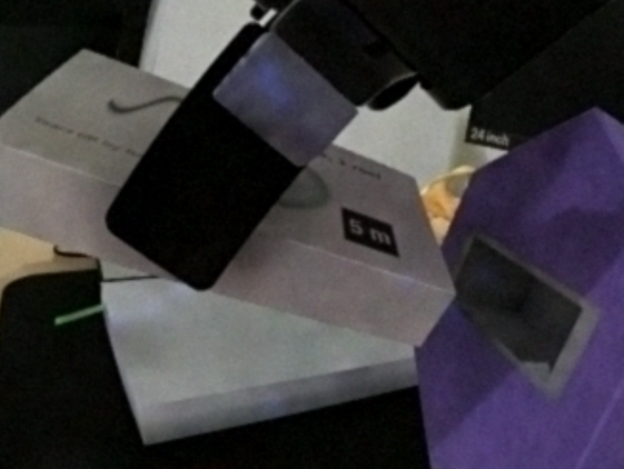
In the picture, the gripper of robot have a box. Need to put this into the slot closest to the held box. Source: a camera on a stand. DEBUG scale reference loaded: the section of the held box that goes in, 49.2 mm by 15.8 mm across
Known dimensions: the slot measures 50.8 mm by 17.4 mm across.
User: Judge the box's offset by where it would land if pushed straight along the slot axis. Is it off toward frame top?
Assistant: Yes

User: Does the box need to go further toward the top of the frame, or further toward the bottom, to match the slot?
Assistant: Further toward the bottom

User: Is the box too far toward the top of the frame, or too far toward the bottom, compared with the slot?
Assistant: Too far toward the top

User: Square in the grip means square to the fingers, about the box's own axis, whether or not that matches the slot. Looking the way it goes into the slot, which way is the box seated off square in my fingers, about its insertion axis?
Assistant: Clockwise

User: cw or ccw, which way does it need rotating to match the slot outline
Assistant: ccw

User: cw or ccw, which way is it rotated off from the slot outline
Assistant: cw

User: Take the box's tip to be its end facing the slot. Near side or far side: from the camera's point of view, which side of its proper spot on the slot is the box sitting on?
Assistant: Far side

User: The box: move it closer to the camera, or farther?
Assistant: Closer
